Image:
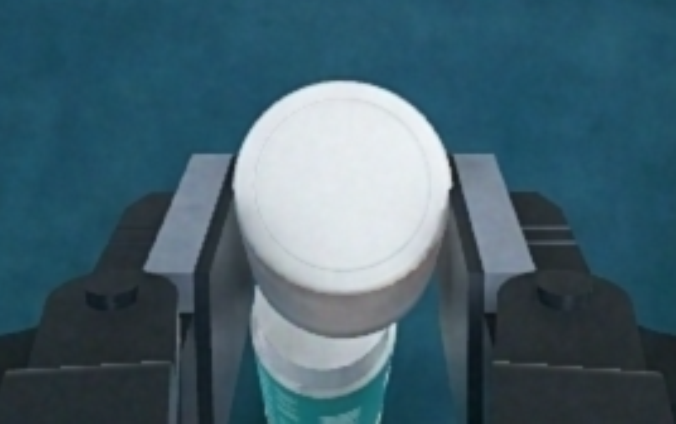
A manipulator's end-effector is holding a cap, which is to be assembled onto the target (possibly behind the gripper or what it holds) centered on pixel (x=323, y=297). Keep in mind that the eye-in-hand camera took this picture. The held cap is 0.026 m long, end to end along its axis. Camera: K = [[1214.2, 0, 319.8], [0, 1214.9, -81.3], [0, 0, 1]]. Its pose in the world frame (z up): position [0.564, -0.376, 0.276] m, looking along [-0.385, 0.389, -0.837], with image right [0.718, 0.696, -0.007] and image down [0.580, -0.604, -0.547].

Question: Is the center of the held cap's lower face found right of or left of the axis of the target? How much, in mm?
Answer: right, 2.6 mm

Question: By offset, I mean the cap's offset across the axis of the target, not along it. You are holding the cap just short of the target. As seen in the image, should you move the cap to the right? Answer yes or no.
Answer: No

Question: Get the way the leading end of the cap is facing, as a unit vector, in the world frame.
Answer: [-0.04, 0.05, -1.00]

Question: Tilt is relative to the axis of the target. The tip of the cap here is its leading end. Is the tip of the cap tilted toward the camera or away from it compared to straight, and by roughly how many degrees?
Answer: Away from the camera, 4°

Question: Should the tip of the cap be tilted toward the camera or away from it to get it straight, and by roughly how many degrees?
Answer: Toward the camera, 4°

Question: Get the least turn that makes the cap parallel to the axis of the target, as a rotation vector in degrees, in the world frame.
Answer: [-3, -2, 0]

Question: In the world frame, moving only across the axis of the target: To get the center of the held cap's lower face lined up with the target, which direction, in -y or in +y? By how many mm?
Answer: -y, 0.1 mm

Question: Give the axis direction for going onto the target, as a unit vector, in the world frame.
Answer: [0.00, 0.00, -1.00]

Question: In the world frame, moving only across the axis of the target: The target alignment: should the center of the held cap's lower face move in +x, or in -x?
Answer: -x

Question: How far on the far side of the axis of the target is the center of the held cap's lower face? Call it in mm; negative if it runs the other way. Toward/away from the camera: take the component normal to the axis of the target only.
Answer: -2.4

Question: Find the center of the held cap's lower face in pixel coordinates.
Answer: (342, 240)

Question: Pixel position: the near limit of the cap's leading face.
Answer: (342, 339)

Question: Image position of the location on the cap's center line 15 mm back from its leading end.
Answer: (342, 208)

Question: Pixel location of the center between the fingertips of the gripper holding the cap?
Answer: (343, 250)

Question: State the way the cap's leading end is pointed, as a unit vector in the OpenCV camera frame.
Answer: [0.02, 0.49, 0.87]

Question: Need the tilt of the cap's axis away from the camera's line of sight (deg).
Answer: 14°

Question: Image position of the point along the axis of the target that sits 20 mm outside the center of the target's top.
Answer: (323, 257)

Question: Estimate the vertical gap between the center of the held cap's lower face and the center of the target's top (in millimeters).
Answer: 34.8 mm

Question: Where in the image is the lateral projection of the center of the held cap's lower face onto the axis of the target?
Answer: (322, 222)

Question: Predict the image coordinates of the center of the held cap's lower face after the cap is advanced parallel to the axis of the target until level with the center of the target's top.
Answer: (340, 312)
